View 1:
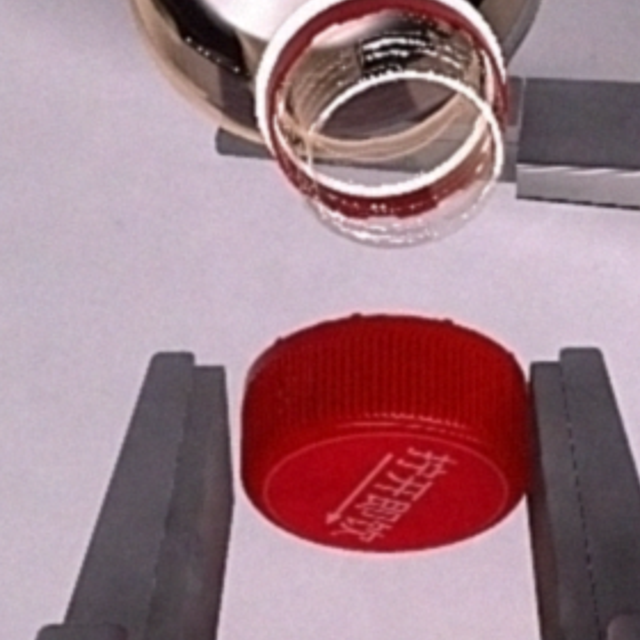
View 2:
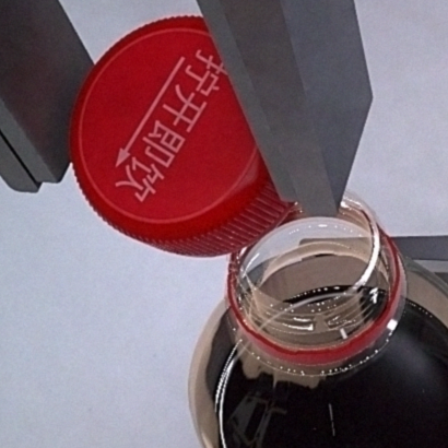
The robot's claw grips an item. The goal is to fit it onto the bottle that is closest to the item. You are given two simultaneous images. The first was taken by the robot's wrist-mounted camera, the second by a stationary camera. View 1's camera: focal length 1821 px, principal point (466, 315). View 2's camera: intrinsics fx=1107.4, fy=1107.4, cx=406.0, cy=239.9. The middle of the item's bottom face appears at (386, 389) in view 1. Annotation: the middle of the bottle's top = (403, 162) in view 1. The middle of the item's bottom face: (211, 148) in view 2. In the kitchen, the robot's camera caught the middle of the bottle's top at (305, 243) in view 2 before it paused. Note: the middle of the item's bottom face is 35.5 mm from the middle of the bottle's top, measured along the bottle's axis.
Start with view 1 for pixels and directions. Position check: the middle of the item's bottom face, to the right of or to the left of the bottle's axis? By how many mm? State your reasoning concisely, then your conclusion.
Leading end at (386, 389), bottle at (403, 162)
Gap along the axis ≈ 35.5 mm
Pushed straight on, it lands at (342, 212)
Its miss has a component of 72.4 px to the left
Scale that way ≈ 8.35 px/mm
Offset = 72.4 / 8.35 = 8.7 mm
Answer: Left, 8.7 mm
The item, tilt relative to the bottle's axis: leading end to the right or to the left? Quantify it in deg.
Right, 13°
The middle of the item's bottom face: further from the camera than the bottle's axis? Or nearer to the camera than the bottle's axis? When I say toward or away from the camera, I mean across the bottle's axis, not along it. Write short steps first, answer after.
View 1: leading end at (386, 389), bottle at (403, 162)
View 2: leading end at (211, 148), bottle at (305, 243)
Let g be the gap along the axis, d the offset away from view 1's camera, and s the offset to the right in view 1
s ≈ -8.7 mm
In view 1 it looks 22.1 mm out along the axis: 0.52 g + 0.85 d + 0.03 s = 22.1
In view 2 it looks 15.3 mm out along the axis: 0.49 g - 0.85 d - 0.2 s = 15.3
Solving: g = 35.6 mm, d = 4.5 mm
Answer: Further
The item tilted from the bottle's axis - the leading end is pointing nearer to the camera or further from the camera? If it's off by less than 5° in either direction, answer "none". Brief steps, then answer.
Leading end at (386, 389)
10 mm back along its center line: (386, 472)
If it were straight, that would be at (401, 449)
The difference has a component of 23.7 px further from the camera
At about 7.54 px/mm, that's 23.7 / 7.54 = 3.1 mm
Its back end leans asin(3.1 / 10) = 18° that way, so its leading end points nearer to the camera
Answer: Nearer
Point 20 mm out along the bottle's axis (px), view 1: (431, 252)
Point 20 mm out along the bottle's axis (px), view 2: (290, 179)
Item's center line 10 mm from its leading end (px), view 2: (178, 129)
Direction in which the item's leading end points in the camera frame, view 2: [0.25, 0.16, 0.96]
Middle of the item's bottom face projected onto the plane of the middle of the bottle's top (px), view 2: (251, 269)
